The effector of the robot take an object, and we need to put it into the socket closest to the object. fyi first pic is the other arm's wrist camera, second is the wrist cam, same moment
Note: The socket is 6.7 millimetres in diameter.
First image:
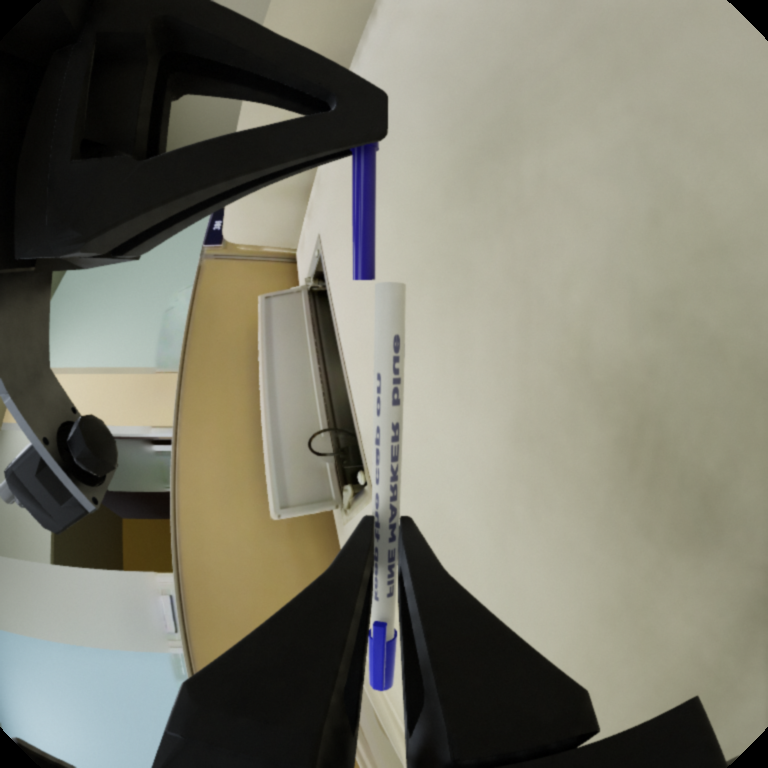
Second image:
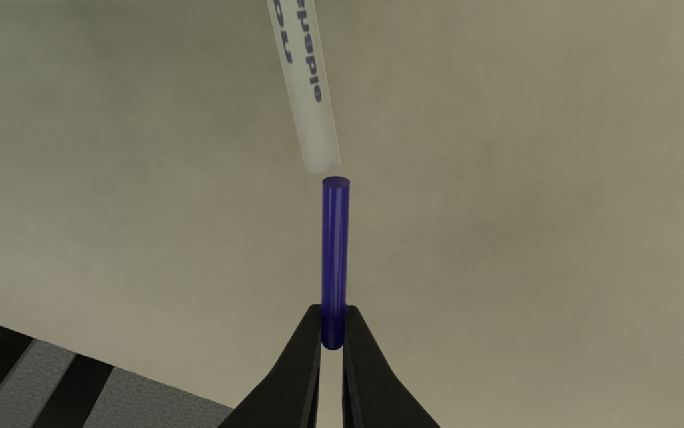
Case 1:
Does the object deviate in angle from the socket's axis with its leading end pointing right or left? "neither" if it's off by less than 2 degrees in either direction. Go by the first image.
neither
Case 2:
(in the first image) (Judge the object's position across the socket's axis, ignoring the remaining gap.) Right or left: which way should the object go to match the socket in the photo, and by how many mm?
Right, 7.0 mm
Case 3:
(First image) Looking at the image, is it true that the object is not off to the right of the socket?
Yes
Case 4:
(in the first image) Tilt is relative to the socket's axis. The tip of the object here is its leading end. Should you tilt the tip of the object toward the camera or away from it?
toward
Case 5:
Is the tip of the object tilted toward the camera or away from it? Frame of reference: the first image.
away
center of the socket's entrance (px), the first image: (390, 284)
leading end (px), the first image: (364, 279)
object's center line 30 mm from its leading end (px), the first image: (364, 171)
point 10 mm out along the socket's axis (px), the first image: (391, 248)
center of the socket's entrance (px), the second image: (323, 164)
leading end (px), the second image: (336, 181)
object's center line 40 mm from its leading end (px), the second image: (333, 318)
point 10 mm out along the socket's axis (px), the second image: (330, 200)
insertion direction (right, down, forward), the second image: [-0.15, -0.81, -0.57]
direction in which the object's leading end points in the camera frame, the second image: [0.03, -0.86, -0.50]
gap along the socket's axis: 1.2 mm
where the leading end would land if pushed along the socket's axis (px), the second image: (335, 176)
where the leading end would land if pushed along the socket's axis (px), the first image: (364, 284)
